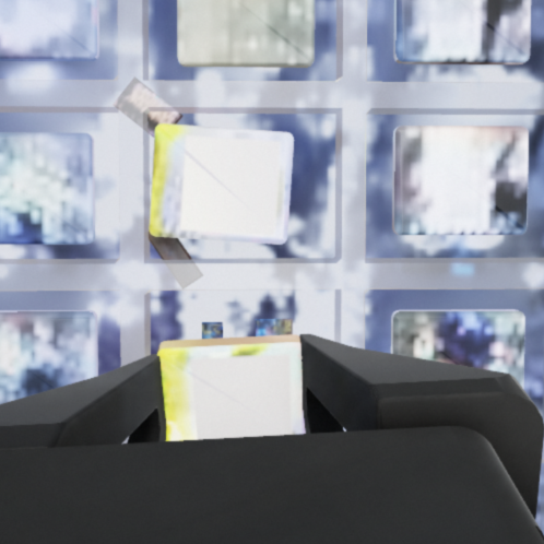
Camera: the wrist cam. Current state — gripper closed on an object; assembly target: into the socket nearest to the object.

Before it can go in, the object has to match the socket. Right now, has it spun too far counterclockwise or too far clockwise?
counterclockwise
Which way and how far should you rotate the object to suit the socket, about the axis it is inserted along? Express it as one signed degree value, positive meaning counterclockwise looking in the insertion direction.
-2.7°
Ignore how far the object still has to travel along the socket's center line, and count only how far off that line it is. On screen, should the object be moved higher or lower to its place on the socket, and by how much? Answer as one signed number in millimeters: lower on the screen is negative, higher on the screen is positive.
+4 mm
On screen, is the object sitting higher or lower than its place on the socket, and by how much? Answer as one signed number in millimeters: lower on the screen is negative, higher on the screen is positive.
-4 mm
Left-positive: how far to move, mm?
-2 mm
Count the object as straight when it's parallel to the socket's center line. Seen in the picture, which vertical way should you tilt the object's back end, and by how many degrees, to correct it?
Up, 15.7°
